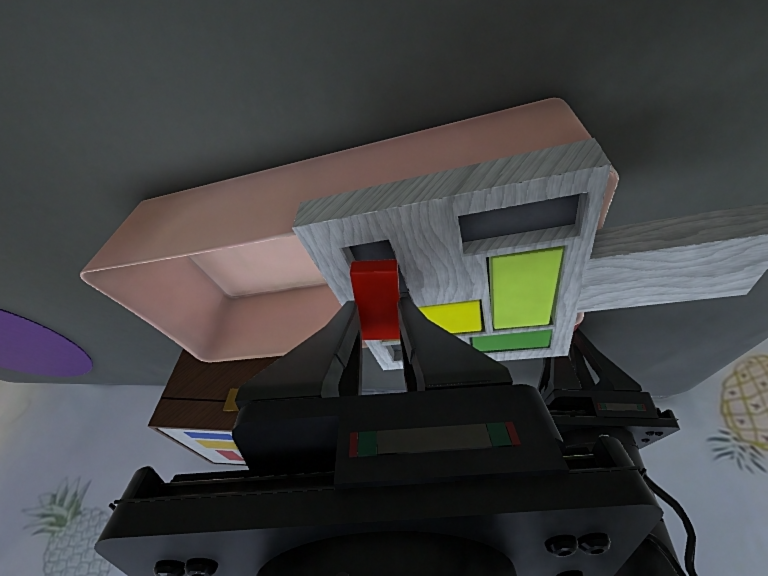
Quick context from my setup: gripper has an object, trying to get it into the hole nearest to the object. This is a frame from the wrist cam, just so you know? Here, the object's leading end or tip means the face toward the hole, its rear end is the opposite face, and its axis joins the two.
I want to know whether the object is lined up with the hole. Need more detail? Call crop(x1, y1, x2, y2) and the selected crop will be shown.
crop(290, 210, 440, 360)
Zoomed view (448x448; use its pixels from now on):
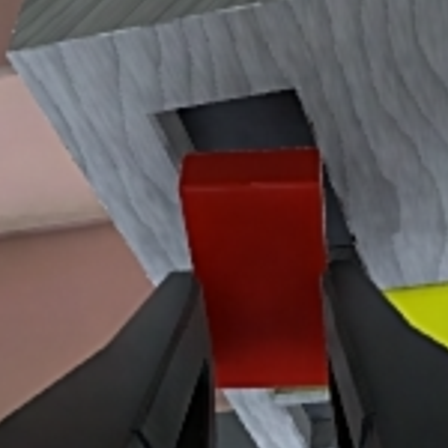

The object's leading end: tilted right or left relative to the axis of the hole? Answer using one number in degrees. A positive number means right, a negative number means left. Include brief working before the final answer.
Leading end at (263, 260)
10 mm back along its center line: (261, 309)
If it were straight, that would be at (259, 315)
The difference has a component of 1.7 px right
At about 6.95 px/mm, that's 1.7 / 6.95 = 0.2 mm
Its rear end leans asin(0.2 / 10) = 1° that way, so its leading end points left
Final answer: -1

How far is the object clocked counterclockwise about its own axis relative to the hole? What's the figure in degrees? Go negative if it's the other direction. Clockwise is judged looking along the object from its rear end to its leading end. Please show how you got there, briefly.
Across its leading end, its midline runs from (200, 262) to (327, 257)
Matched to the hole, that would run from (203, 271) to (325, 248)
So it's rolled about 12° clockwise
Final answer: -12

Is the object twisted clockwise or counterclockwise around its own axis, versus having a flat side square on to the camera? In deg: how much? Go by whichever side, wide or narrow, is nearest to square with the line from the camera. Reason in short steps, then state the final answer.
Across its leading end, its midline runs from (200, 262) to (327, 257)
Square to the camera, that would run from (200, 257) to (327, 263)
So it's rolled about 7° counterclockwise
Final answer: Counterclockwise, 7°

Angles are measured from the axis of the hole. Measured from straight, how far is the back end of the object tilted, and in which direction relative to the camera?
8°, toward the camera

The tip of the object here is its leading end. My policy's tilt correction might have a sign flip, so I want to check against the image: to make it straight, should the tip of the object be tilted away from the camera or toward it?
The tip should be tilted toward the camera.

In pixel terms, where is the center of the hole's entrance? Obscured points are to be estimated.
(268, 205)

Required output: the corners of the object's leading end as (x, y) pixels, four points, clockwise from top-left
(181, 150), (320, 144), (332, 351), (217, 355)

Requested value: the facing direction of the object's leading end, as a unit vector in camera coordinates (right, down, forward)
[0.02, -0.68, 0.73]

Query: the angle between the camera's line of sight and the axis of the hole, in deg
50°

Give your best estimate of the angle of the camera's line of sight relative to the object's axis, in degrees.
45°

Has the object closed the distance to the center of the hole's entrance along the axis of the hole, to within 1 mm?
No

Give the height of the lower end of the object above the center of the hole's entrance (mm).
10.9 mm

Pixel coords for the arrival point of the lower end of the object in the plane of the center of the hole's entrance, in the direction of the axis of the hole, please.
(268, 204)

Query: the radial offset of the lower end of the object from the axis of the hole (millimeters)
0.2 mm
